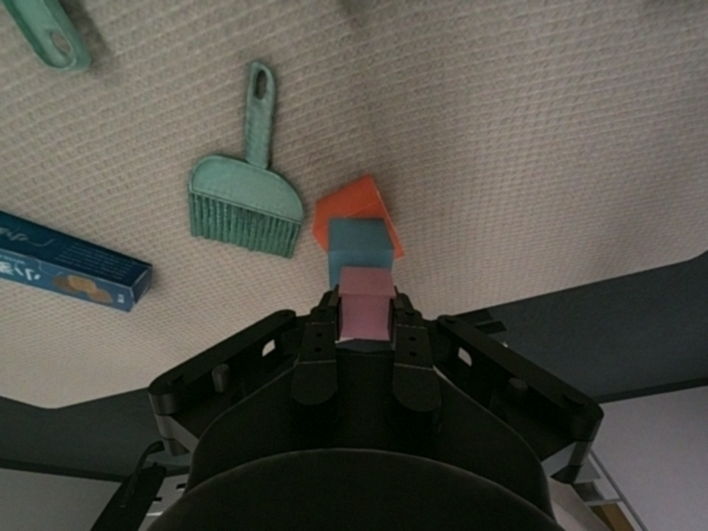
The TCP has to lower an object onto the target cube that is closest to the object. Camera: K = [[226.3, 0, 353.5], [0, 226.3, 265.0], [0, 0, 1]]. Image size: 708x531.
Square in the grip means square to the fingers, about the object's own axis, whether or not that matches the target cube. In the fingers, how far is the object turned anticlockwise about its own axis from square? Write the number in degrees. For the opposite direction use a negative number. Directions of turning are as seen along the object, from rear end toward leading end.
0
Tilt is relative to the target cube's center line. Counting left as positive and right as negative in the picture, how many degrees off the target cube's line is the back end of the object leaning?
5°
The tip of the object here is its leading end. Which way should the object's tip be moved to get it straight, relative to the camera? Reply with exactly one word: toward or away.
toward
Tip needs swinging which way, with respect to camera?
Toward the camera.
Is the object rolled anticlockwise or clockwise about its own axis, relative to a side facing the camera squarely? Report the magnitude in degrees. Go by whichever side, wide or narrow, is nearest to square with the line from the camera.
0°
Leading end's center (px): (365, 288)
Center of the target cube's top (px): (360, 275)
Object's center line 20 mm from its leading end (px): (365, 303)
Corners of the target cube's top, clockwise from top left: (327, 250), (395, 249), (387, 295), (329, 297)
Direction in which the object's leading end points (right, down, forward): [0.06, -0.44, 0.90]
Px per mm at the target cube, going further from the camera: 0.9
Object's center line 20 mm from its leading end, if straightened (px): (368, 308)
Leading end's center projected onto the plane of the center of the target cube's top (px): (363, 274)
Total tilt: 16°
